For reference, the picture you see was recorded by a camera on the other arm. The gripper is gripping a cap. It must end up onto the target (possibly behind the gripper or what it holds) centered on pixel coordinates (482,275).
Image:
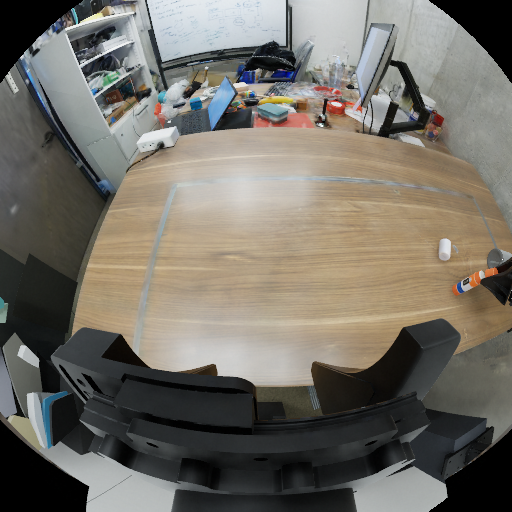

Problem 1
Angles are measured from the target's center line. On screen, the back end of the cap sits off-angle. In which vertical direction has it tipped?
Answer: Down
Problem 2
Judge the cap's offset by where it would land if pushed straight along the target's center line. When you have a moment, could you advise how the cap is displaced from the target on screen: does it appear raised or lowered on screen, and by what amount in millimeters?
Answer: Lowered, 7 mm
